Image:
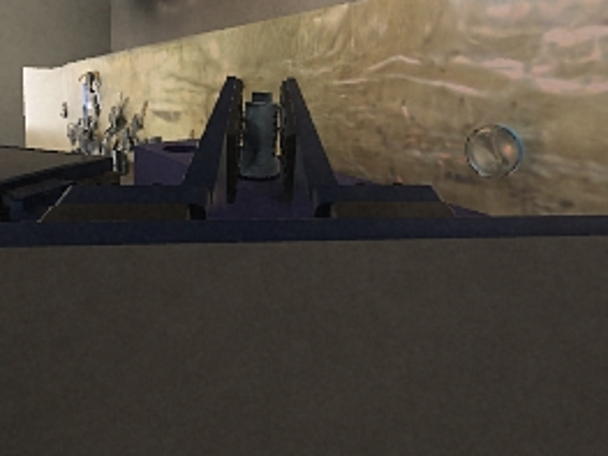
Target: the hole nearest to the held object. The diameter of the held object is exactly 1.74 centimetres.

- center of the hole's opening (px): [257, 175]
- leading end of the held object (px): [258, 171]
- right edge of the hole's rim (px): [280, 175]
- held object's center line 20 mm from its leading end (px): [260, 124]
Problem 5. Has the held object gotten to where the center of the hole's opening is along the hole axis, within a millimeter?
yes
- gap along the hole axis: 0.7 mm
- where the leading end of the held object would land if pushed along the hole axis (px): [257, 172]
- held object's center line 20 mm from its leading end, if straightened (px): [260, 124]
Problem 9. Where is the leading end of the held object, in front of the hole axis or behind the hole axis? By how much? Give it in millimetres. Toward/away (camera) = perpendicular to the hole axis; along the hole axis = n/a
Hard to tell from this view: probably between 1.0 mm behind and 16.0 mm behind. I'd look again from closer, or from another side.
